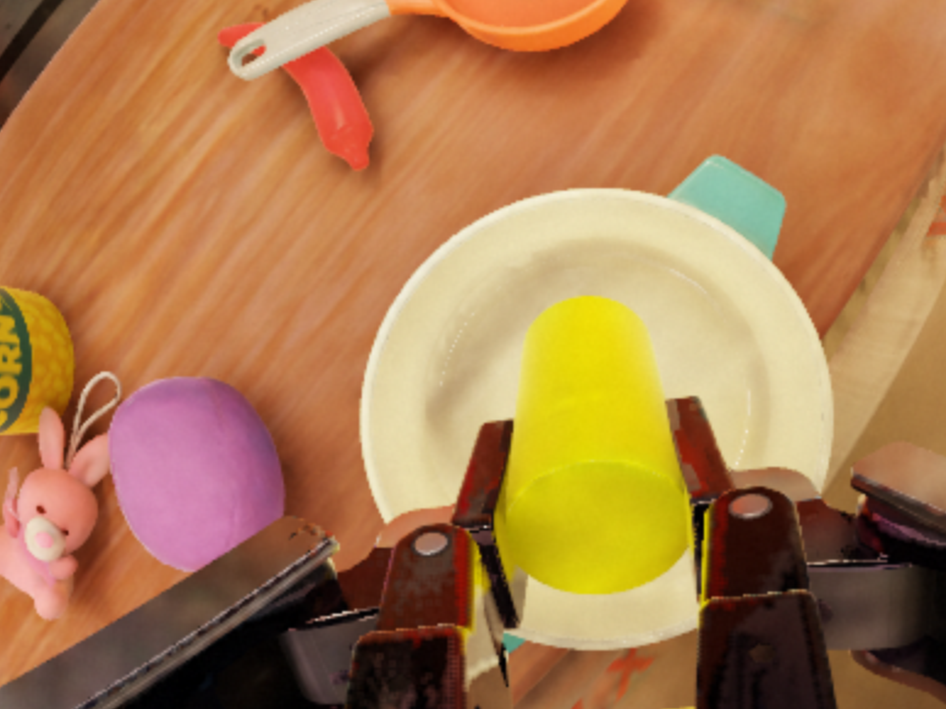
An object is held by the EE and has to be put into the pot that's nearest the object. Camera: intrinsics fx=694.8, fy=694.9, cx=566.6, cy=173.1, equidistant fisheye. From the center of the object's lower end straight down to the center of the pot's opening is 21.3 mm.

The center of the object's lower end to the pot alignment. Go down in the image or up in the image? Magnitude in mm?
down, 18.4 mm
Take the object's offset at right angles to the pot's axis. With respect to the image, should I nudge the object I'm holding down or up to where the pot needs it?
down
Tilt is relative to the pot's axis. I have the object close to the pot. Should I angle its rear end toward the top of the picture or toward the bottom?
Top
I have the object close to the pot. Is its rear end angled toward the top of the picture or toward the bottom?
Bottom
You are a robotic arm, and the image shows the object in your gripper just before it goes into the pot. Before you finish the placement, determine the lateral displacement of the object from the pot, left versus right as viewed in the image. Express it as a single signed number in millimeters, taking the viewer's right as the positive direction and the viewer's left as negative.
-2.4 mm
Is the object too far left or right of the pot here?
left
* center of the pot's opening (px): (597, 426)
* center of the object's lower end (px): (587, 354)
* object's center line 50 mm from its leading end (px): (595, 500)
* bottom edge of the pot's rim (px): (596, 642)
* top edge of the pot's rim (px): (596, 196)
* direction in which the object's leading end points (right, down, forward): [0.00, -0.24, 0.97]
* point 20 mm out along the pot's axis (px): (598, 435)
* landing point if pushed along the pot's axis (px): (588, 355)
